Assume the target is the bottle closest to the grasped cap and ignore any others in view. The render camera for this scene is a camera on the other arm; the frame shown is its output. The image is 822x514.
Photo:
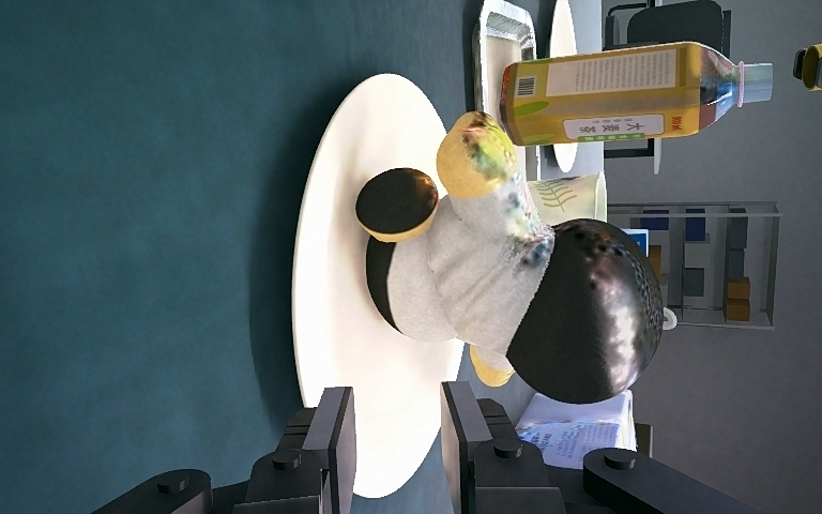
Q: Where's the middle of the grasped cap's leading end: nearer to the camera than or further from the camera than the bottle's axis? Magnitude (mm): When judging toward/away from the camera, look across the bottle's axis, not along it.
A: Can't tell exactly from this view: somewhere between 25 mm nearer and 2 mm further. A closer look or another angle would help.
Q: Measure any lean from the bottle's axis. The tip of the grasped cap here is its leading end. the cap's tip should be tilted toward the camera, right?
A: no
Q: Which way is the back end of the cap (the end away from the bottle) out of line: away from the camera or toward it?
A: Away from the camera
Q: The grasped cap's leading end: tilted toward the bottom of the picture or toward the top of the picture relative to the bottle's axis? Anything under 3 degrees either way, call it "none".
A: none
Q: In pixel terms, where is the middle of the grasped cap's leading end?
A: (810, 68)
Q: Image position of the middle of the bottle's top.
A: (770, 81)
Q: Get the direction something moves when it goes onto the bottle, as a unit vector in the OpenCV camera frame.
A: [-0.92, -0.02, 0.39]
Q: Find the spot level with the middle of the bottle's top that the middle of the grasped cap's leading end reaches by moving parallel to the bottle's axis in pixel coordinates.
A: (771, 71)
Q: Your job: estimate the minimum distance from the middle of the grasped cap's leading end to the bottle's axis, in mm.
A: 8
